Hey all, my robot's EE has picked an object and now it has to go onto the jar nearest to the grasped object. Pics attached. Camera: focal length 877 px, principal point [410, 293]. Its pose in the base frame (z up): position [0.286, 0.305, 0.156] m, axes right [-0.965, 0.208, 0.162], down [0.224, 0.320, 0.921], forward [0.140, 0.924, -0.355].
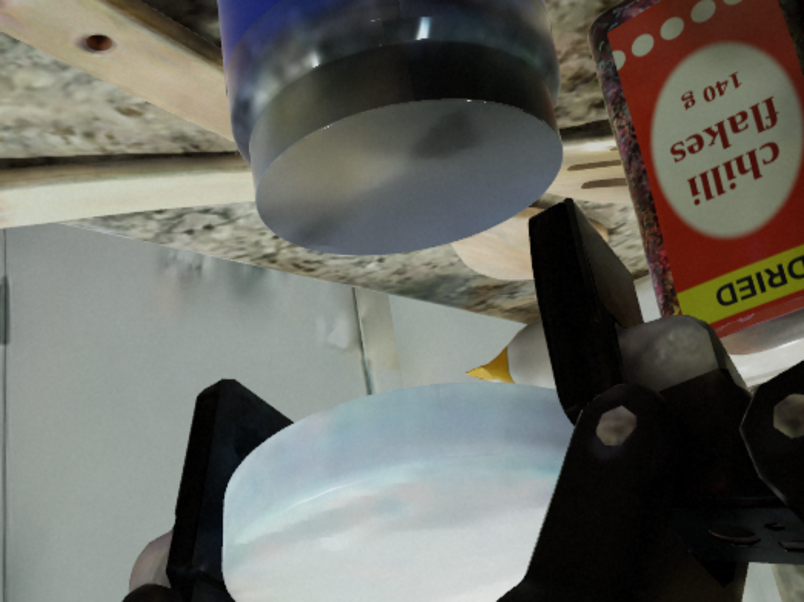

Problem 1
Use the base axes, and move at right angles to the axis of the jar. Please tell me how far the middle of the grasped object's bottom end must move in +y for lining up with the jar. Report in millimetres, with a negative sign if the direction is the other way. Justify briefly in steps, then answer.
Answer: Move right ≈ 4.5 mm, along [-0.99, 0.14, 0.00]
Move away from the camera ≈ 8.5 mm, along [0.14, 0.99, 0.00]
y: 4.5 × 0.14 + 8.5 × 0.99 = 9.0 mm
Answer: 9.0

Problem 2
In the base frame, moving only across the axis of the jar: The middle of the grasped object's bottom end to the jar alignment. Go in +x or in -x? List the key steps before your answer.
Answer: Move right ≈ 4.5 mm, along [-0.99, 0.14, 0.00]
Move away from the camera ≈ 8.5 mm, along [0.14, 0.99, 0.00]
x: 4.5 × -0.99 + 8.5 × 0.14 = -3.3 mm
Answer: -x

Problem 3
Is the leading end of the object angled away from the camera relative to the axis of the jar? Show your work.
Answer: If it were straight, the object would be seen about 83° from end-on
It's seen about 64° from end-on
Its tail end leans 83 - 64 = 19° toward the camera, so its leading end points away from the camera
Answer: yes

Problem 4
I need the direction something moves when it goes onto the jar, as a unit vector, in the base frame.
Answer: [0.00, 0.00, -1.00]

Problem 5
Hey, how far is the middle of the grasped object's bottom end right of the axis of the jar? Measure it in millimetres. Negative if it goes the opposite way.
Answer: -4.5

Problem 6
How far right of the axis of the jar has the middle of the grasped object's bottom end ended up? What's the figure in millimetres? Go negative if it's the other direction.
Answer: -4.5

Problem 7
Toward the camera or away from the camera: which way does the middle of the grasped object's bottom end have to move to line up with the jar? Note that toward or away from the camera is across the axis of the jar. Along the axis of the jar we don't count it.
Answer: away

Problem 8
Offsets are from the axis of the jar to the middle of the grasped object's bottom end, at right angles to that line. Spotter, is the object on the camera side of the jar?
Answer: Yes

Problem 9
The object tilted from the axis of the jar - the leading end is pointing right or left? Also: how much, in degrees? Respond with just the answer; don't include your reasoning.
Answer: right, 3 degrees

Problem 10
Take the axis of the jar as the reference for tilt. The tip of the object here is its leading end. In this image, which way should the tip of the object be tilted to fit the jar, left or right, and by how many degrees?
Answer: Left, 3 degrees
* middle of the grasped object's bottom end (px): [439, 500]
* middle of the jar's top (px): [411, 191]
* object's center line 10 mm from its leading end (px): [447, 561]
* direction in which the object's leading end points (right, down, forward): [-0.08, -0.77, 0.64]
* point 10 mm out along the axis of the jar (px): [420, 239]
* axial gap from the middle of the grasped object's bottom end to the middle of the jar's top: 58.1 mm
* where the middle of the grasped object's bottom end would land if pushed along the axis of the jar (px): [383, 174]
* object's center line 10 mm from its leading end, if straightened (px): [451, 566]
